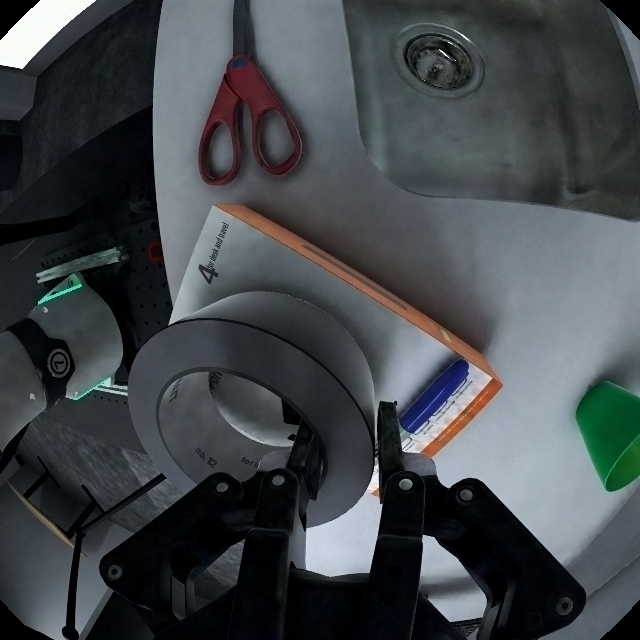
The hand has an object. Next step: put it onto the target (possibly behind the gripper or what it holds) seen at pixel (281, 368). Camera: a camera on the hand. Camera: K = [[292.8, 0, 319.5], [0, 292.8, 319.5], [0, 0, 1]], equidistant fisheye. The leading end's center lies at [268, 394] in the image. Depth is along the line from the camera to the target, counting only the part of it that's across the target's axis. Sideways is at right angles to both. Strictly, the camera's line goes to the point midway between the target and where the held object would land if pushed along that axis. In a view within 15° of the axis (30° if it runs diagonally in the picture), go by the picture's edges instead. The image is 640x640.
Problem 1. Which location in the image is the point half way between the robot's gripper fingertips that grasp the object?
[351, 420]

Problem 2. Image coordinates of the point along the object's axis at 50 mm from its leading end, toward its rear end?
[233, 451]

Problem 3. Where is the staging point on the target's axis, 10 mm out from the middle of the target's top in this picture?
[276, 377]

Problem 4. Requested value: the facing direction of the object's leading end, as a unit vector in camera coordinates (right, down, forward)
[0.15, -0.28, 0.95]

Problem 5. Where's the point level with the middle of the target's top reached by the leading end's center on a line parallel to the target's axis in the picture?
[274, 383]

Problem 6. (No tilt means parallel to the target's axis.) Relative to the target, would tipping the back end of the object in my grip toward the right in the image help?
Yes

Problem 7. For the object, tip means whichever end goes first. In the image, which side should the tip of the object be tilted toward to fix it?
Left

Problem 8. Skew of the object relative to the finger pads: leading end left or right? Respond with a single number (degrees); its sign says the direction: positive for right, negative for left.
0

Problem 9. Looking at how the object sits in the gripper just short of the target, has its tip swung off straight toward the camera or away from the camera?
Its tip has swung 3° away from the camera.

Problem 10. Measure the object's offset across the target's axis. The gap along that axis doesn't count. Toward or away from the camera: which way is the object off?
Away from the camera
